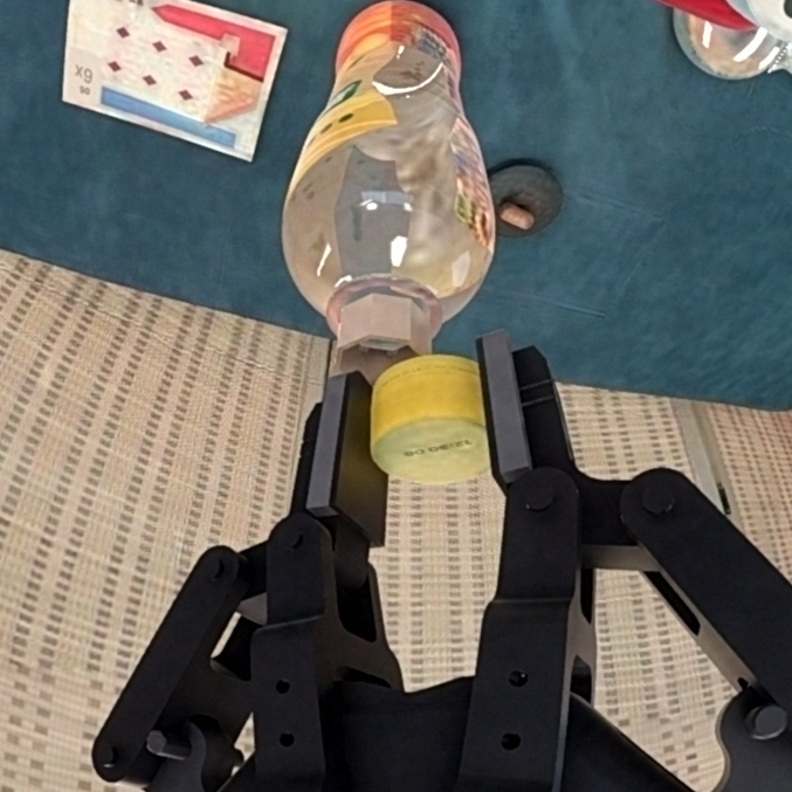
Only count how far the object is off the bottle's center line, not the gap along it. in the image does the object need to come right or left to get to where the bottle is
left

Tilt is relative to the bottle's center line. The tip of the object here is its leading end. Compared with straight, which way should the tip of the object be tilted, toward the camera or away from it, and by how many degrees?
Toward the camera, 3°

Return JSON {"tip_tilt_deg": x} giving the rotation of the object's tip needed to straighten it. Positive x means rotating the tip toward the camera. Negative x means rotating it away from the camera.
{"tip_tilt_deg": 3}
